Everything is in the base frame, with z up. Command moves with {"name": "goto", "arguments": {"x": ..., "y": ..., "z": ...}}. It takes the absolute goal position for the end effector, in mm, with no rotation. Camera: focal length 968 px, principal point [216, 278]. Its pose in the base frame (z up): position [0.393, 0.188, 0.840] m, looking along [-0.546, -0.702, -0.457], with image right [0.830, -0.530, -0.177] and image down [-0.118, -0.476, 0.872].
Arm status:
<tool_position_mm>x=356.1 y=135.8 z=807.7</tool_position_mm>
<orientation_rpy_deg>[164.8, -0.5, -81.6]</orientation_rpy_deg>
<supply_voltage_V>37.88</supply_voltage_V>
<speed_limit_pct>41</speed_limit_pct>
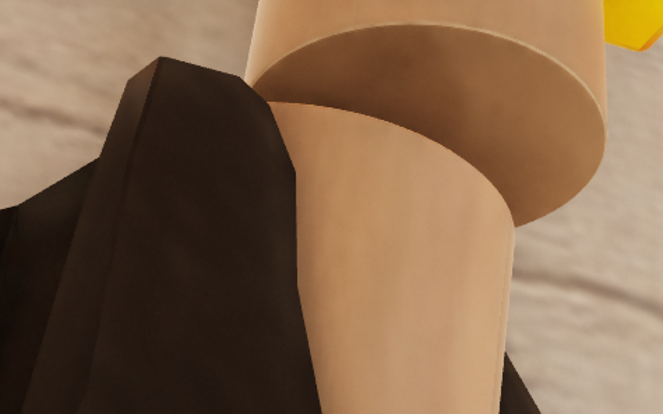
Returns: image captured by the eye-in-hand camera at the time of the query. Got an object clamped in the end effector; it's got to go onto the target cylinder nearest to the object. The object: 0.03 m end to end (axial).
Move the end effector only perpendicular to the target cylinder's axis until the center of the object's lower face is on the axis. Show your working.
Now at x=356.1 y=135.8 z=807.7
Move by x=4.9 y=-5.5 z=0.0
x: 356.1 + 4.9 = 361.0
y: 135.8 - 5.5 = 130.3
z: 807.7 + 0.0 = 807.7
Final answer: {"name": "goto", "arguments": {"x": 361.0, "y": 130.3, "z": 807.7}}
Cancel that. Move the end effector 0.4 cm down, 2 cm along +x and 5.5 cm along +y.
{"name": "goto", "arguments": {"x": 376.1, "y": 190.8, "z": 803.7}}
